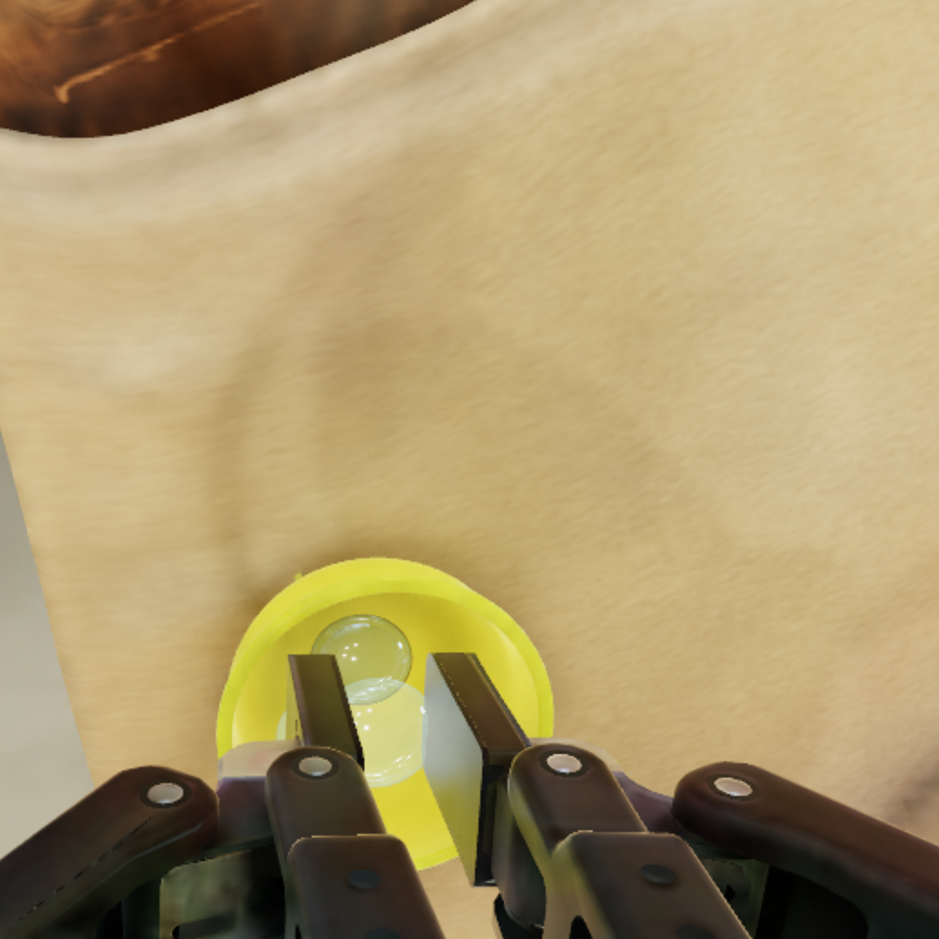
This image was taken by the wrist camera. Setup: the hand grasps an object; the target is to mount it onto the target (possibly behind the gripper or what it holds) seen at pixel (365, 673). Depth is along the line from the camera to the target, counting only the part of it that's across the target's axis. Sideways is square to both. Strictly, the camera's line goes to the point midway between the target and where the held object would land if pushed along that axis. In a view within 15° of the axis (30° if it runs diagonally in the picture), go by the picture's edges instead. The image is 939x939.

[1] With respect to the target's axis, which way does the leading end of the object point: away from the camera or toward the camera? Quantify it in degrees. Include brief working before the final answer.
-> If it were straight, the object would be seen about 29° from end-on
It's seen about 30° from end-on
Its rear end leans 30 - 29 = 1° away from the camera, so its leading end points toward the camera
Final answer: toward, 1 deg

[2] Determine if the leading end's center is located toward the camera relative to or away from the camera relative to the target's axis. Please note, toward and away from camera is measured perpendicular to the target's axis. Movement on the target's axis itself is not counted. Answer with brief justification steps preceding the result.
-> Leading end at (373,726), target at (365,673)
Gap along the axis ≈ 25.6 mm
Pushed straight on, it lands at (352,664)
Its miss has a component of 12.8 px toward the camera
Scale that way ≈ 4.62 px/mm
Offset = 12.8 / 4.62 = 2.8 mm
Final answer: toward

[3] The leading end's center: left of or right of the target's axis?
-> left

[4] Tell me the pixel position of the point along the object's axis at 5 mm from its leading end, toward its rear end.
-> (378,740)

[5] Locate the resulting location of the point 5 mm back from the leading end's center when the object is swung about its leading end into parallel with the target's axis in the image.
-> (378,740)
